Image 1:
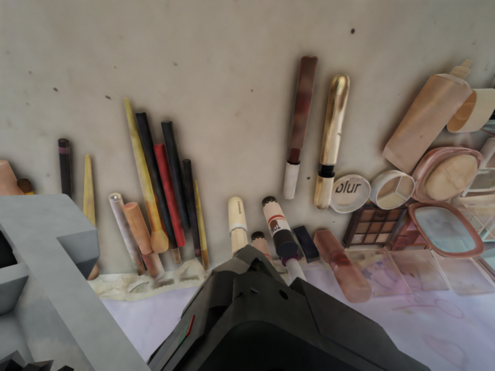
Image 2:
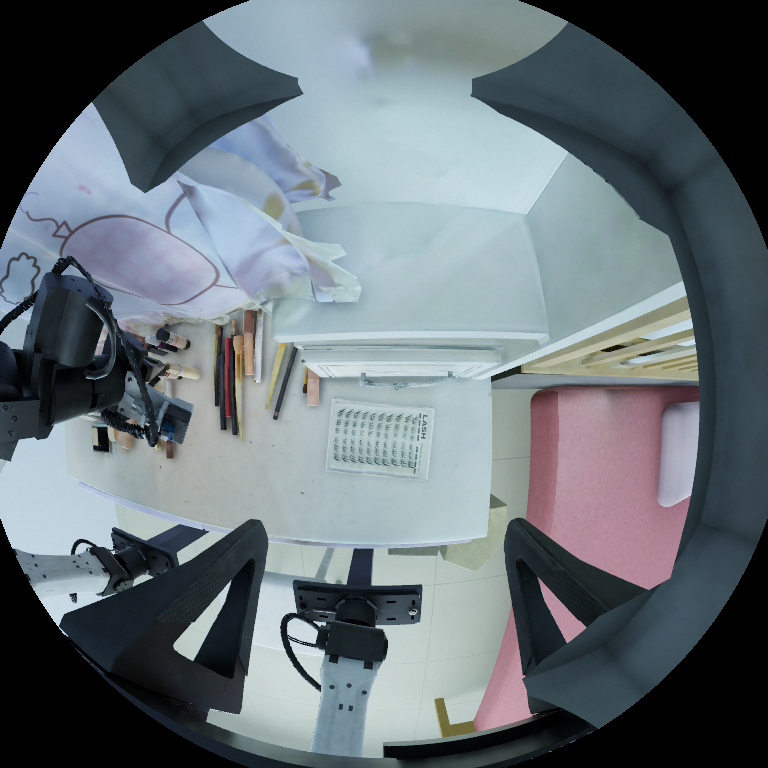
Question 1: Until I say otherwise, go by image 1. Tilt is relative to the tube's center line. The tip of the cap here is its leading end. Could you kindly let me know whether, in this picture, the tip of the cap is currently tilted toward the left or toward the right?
The tip is tilted toward the left.
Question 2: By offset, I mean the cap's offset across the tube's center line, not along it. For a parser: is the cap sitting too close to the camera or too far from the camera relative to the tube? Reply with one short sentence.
It is too close to the camera.
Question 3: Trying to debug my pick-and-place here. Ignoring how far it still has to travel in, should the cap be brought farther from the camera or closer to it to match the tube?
Farther
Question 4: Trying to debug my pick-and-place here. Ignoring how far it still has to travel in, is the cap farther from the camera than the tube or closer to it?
Closer
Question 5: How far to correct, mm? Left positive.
3.9 mm
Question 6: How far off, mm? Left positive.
-3.9 mm
